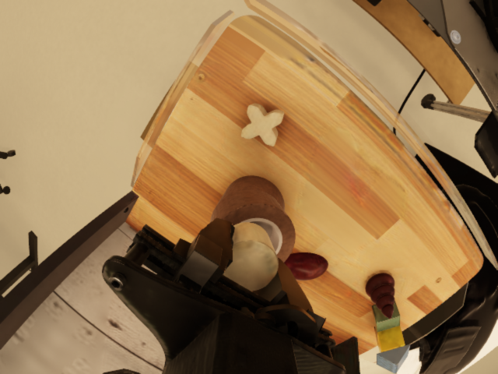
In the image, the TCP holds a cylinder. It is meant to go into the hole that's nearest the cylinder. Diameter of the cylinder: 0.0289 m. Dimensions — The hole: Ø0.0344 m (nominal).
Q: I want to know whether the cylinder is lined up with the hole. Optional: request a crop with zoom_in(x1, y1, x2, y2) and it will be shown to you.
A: zoom_in(170, 170, 300, 300)
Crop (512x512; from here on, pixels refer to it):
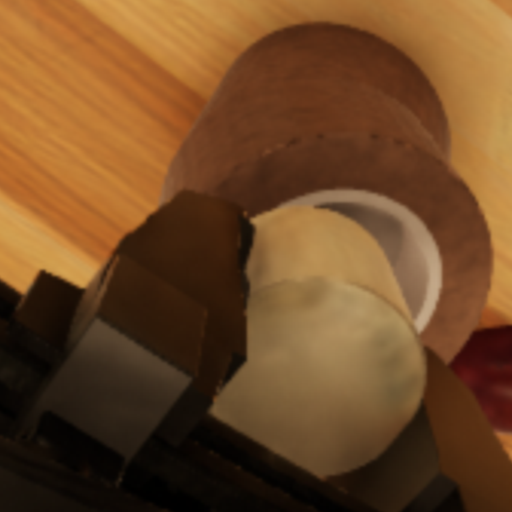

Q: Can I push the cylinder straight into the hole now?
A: Not yet. Swing the cylinder's rear end 3° to the right and 11° further from the camera, pivoting on its leading end. Move the cylinder 5 mm to the right and 12 mm further from the camera. Then guide it straight in.
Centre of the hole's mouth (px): (332, 291)
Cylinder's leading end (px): (299, 294)
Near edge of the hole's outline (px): (306, 208)
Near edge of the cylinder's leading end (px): (271, 208)
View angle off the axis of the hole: 33°
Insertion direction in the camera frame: [-0.17, -0.31, 0.94]
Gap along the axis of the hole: 16 mm
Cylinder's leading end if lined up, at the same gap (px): (351, 343)
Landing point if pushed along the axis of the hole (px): (284, 244)
